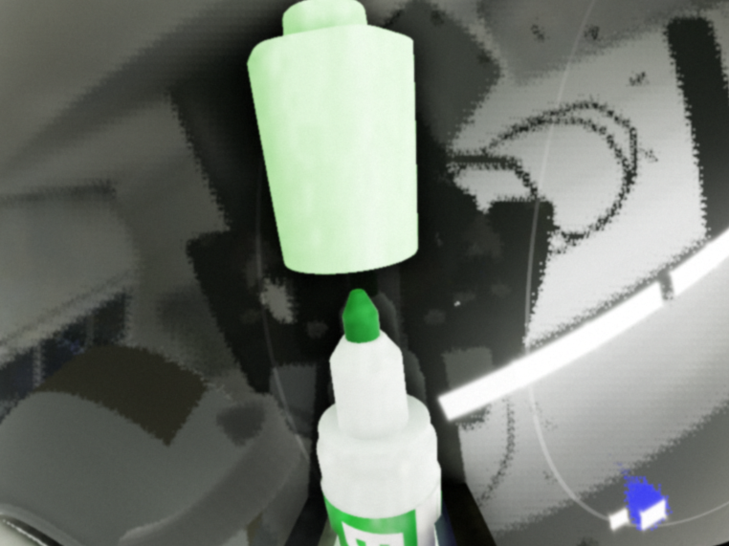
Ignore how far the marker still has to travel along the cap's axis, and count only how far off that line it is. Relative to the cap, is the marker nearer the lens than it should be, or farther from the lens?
Farther
